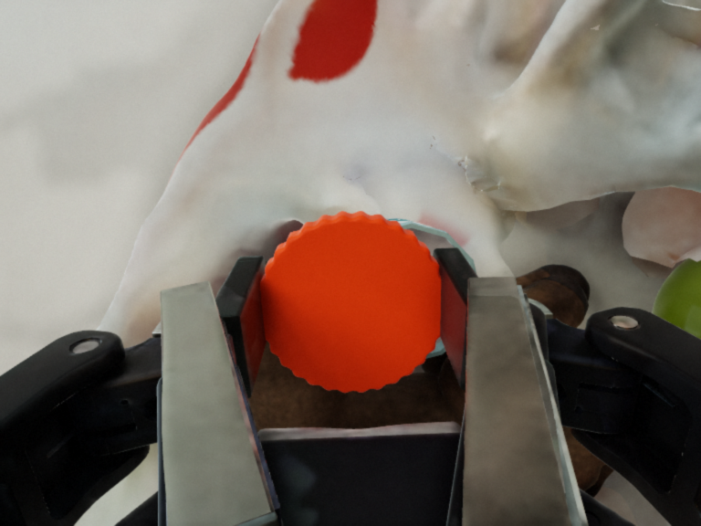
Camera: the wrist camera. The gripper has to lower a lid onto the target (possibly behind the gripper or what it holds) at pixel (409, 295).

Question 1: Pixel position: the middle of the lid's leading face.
[352, 300]

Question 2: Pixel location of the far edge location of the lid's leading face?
[376, 377]

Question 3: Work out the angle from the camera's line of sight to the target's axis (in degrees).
17 degrees

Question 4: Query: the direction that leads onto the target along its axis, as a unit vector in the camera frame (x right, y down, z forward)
[-0.02, -0.20, 0.98]

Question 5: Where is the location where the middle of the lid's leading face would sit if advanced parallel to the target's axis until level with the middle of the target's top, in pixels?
[351, 286]

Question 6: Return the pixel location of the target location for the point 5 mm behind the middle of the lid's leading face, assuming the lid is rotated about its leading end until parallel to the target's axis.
[352, 305]

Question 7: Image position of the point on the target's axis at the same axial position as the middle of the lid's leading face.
[416, 310]

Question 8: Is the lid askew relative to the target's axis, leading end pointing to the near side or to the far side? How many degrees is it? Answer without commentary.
Near side, 6 degrees

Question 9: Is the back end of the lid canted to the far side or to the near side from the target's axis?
Far side

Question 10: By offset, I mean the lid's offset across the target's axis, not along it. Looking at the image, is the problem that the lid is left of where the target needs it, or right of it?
It's left of it.

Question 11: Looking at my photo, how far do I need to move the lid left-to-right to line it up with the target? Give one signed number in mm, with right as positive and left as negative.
+16.8 mm

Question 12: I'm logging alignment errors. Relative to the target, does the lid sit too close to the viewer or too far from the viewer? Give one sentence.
It sits too close to the viewer.

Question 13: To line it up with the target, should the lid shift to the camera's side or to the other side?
the other side
